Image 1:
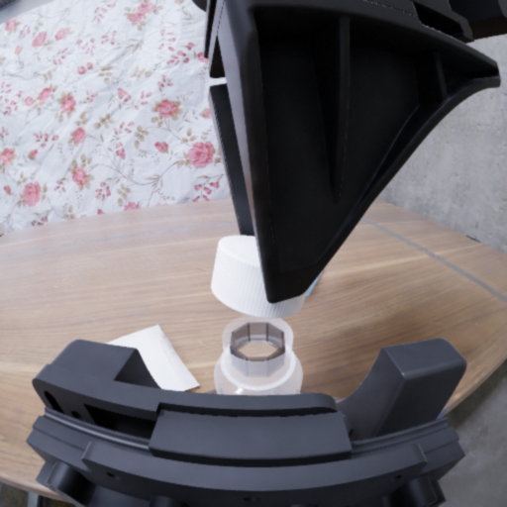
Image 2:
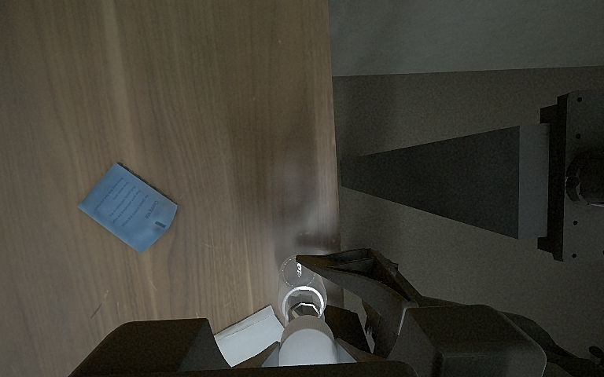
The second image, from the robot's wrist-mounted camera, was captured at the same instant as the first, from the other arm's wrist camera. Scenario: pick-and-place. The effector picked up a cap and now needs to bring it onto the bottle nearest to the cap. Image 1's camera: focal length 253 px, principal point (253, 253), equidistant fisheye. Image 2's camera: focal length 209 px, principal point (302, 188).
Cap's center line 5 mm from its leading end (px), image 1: (260, 281)
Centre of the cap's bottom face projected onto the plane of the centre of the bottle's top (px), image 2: (304, 318)
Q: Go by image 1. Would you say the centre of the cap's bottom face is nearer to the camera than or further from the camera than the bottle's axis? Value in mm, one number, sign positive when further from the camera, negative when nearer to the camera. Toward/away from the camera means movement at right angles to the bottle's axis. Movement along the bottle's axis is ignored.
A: -0.1
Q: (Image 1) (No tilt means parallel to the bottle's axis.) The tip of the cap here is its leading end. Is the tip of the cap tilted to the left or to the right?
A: The tip is tilted to the left.
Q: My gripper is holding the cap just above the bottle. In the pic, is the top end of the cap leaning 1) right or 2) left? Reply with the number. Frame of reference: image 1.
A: 1
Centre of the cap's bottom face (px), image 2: (307, 344)
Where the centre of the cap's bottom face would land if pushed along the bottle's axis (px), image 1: (257, 339)
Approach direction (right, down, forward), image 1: [0.02, 0.91, 0.41]
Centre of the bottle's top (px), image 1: (257, 339)
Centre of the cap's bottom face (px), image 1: (257, 292)
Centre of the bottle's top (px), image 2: (304, 318)
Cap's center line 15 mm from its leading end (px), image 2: (308, 358)
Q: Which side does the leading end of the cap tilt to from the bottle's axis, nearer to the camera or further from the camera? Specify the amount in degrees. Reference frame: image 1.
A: Nearer, 6.1 deg
